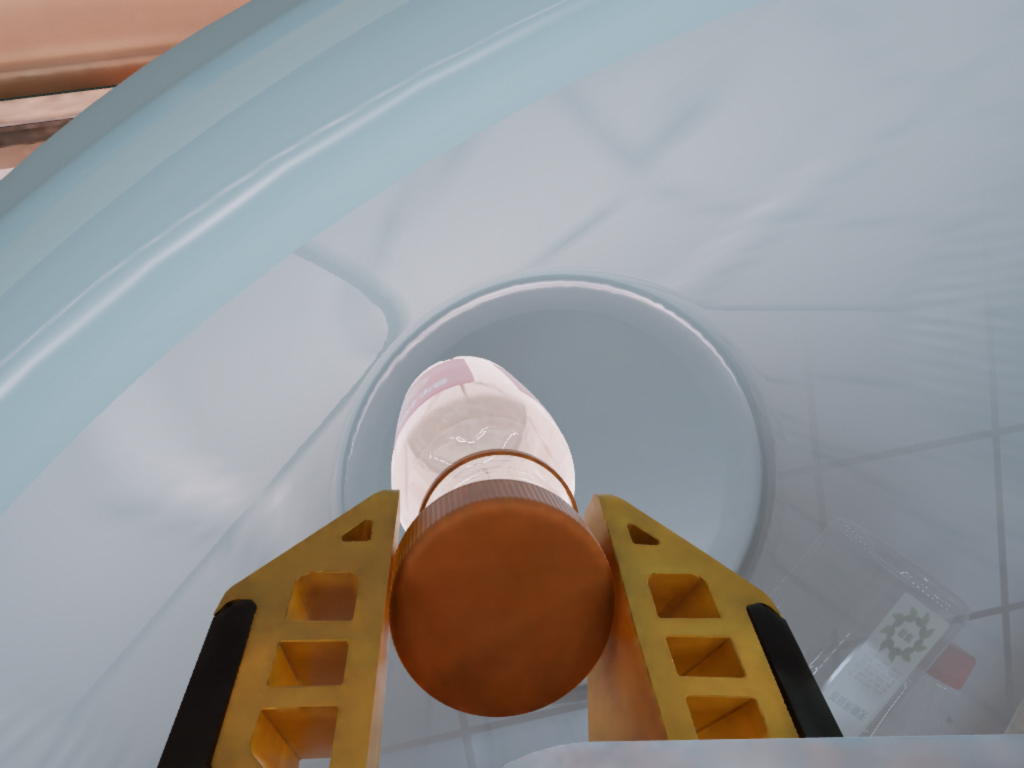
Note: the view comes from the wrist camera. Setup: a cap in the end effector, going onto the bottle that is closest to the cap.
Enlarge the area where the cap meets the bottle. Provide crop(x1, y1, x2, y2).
crop(310, 290, 730, 710)
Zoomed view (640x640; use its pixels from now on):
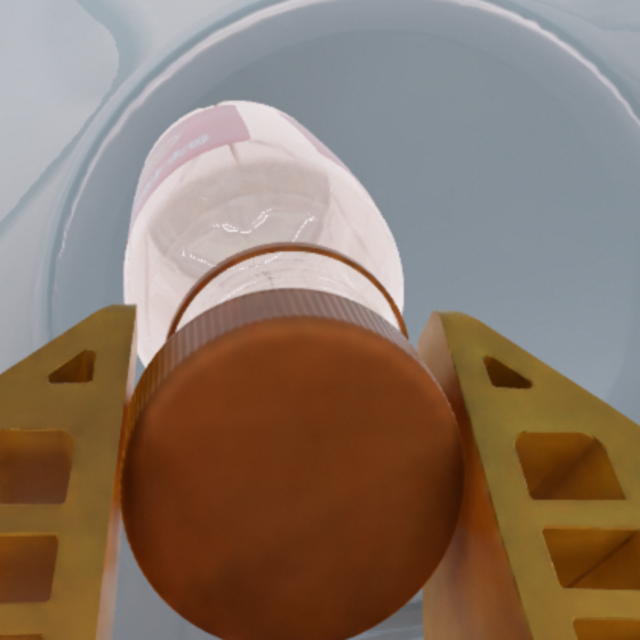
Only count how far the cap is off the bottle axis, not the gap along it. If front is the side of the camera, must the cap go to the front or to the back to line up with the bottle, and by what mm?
To the back, 4.4 mm.
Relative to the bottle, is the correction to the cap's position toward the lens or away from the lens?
Away from the lens
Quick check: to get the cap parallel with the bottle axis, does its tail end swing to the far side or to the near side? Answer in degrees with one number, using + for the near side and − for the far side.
-1
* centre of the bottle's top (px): (297, 396)
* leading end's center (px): (285, 444)
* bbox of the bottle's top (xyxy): [180, 283, 411, 506]
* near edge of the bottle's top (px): (267, 287)
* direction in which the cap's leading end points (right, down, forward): [-0.13, -0.11, 0.99]
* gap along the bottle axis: 24.6 mm
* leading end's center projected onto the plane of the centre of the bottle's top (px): (268, 376)
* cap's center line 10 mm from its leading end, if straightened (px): (294, 480)
